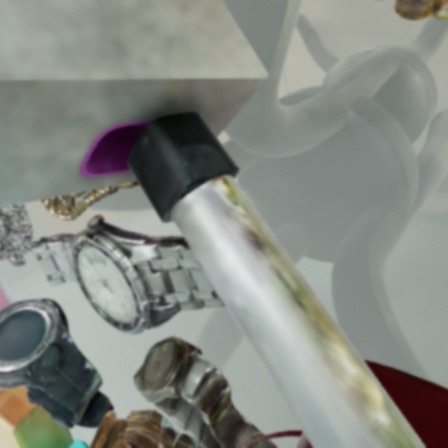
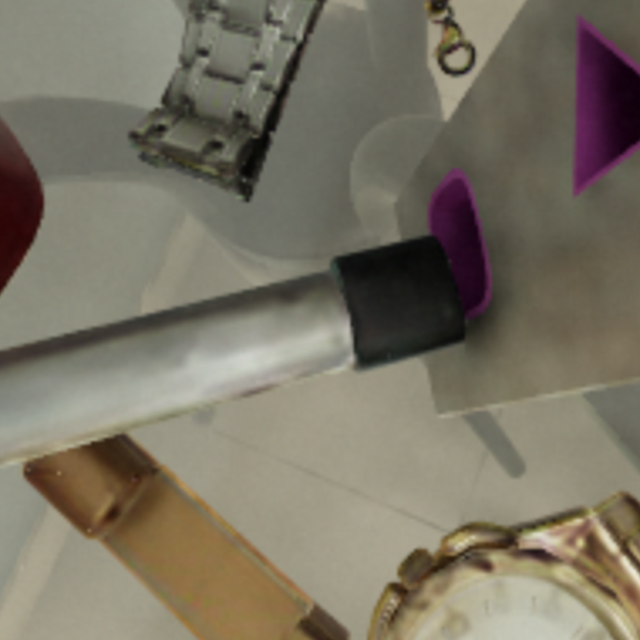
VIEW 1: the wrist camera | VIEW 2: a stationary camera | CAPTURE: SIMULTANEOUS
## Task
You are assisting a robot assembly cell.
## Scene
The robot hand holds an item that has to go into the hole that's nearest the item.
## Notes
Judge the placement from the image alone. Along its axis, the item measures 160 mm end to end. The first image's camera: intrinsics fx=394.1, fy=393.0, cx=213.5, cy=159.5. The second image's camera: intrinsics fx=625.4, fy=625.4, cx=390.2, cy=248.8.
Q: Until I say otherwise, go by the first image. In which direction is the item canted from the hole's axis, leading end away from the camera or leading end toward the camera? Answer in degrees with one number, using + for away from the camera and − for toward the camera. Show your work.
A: If it were straight, the item would be seen about 64° from end-on
It's seen about 62° from end-on
Its back end leans 64 - 62 = 2° toward the camera, so its leading end points away from the camera
So: 2
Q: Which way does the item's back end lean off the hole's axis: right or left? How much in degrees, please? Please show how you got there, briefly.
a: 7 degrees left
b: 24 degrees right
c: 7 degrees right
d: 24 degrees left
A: Leading end at [161, 136]
50 mm back along its center line: [334, 396]
If it were straight, that would be at [295, 418]
The difference has a component of 44.1 px right
At about 6.99 px/mm, that's 44.1 / 6.99 = 6.3 mm
Its back end leans asin(6.3 / 50) = 7° that way, so its leading end points left
So: c
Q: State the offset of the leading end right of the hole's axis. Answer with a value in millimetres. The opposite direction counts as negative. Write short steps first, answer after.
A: Leading end at [161, 136], hole at [129, 149]
Gap along the axis ≈ 0.5 mm
Pushed straight in, it lands at [160, 134]
Its miss has a component of 34.7 px right
Scale that way ≈ 5.39 px/mm
Offset = 34.7 / 5.39 = 6.4 mm
So: 6.4
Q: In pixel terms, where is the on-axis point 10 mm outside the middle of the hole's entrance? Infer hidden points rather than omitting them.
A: [149, 195]
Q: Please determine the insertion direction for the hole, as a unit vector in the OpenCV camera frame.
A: [-0.43, -0.83, 0.34]
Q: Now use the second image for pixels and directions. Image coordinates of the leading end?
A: [447, 289]
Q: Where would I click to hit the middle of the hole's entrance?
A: [456, 248]
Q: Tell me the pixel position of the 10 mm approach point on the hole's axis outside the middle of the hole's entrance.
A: [380, 257]
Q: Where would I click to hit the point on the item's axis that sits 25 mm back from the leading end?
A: [258, 339]
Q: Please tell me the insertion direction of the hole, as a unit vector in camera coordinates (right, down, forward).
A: [0.95, -0.11, 0.28]
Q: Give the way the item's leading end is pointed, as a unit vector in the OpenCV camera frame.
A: [0.95, -0.23, 0.23]
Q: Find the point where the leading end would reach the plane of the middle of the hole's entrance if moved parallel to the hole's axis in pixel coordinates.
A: [450, 289]
